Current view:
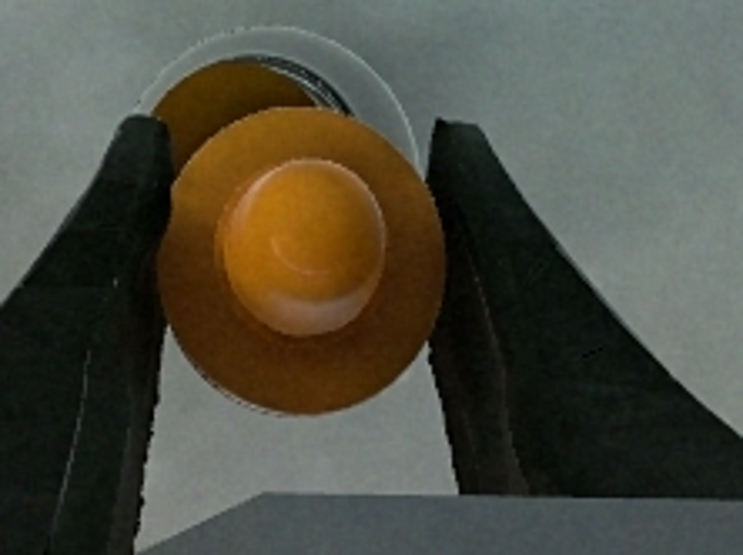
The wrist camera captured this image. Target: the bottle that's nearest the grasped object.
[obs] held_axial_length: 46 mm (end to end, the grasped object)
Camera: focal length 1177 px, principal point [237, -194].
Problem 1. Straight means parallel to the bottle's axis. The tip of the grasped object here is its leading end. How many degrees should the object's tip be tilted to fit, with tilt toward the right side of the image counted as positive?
5°

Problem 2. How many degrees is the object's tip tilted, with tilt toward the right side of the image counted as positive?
-5°

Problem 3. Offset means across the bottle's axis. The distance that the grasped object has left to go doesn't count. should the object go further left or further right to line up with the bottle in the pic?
further left

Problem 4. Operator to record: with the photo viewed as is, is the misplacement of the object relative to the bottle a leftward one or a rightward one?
Rightward

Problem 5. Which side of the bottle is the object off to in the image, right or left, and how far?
Right, 8 mm

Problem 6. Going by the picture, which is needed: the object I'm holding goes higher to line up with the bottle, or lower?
higher

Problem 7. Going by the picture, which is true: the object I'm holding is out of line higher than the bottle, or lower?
lower

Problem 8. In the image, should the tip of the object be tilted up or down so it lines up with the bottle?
up
